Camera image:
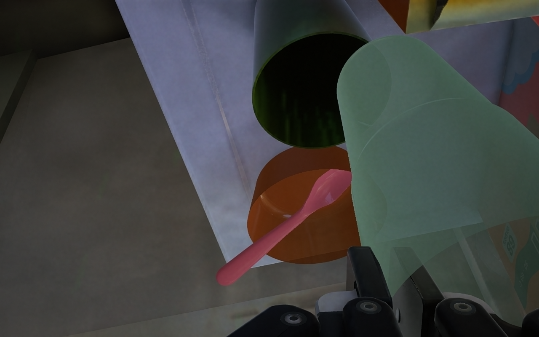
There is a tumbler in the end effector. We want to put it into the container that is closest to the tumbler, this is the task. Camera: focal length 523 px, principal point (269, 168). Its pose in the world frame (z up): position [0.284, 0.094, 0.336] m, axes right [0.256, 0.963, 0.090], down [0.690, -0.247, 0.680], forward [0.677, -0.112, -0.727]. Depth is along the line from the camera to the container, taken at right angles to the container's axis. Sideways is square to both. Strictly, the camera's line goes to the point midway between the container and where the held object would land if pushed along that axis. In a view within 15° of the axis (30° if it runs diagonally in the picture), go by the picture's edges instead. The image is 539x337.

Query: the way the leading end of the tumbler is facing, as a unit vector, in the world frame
[0.12, -0.01, -0.99]

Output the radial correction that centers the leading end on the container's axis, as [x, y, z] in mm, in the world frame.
[8.8, -33.4, 0.0]

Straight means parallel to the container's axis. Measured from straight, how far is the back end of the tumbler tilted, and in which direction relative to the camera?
7°, toward the camera

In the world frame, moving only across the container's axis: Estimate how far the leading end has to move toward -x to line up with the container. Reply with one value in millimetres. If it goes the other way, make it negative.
-8.8

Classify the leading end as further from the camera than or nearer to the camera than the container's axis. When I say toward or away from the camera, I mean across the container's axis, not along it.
Nearer

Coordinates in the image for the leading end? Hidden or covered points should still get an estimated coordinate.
(387, 83)

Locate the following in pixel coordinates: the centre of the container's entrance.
(321, 95)

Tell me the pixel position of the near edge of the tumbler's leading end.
(373, 38)

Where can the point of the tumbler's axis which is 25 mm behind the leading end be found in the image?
(401, 107)

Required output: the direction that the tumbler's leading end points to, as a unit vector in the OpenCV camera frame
[-0.07, -0.59, 0.81]

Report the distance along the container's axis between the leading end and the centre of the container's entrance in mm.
16.6 mm

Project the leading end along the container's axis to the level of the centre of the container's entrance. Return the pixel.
(379, 65)
